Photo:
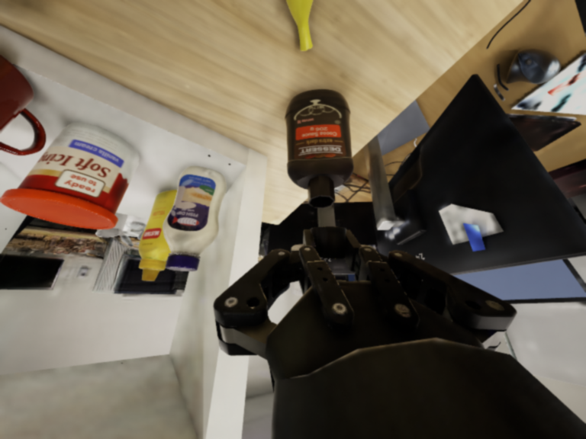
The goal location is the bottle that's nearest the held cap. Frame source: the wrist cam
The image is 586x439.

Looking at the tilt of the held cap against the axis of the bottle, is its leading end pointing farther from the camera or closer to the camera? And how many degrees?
14 deg closer
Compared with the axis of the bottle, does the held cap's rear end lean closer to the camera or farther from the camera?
farther
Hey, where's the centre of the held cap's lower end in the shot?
(327, 228)
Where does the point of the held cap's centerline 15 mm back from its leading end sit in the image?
(328, 245)
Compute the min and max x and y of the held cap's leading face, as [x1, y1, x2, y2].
[310, 226, 346, 230]
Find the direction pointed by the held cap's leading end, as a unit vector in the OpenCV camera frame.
[0.01, -0.98, 0.18]
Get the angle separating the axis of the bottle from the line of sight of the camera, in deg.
61
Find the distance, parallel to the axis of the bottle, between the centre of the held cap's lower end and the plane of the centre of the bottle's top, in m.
0.0281 m
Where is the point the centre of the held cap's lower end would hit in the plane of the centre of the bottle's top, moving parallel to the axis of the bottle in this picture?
(326, 202)
